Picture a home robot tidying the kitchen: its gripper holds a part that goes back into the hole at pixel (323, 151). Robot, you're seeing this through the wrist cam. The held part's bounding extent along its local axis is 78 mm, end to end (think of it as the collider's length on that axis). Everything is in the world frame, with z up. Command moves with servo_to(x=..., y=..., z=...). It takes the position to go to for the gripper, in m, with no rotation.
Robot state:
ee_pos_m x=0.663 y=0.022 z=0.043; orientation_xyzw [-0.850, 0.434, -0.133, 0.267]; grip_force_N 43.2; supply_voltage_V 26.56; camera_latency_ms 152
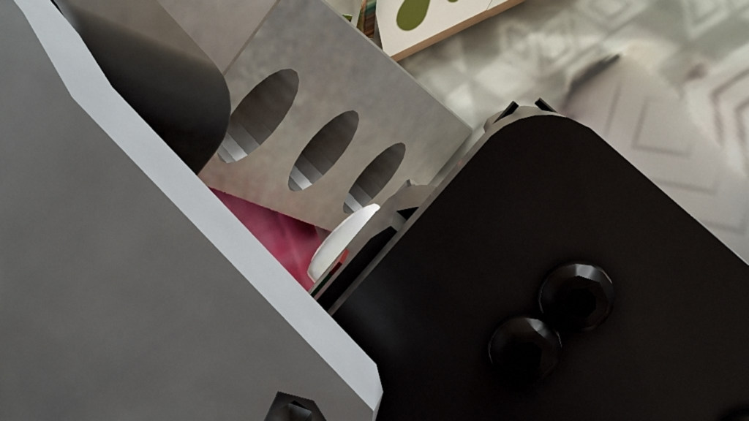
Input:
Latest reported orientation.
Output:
[-0.850, 0.434, -0.133, 0.267]
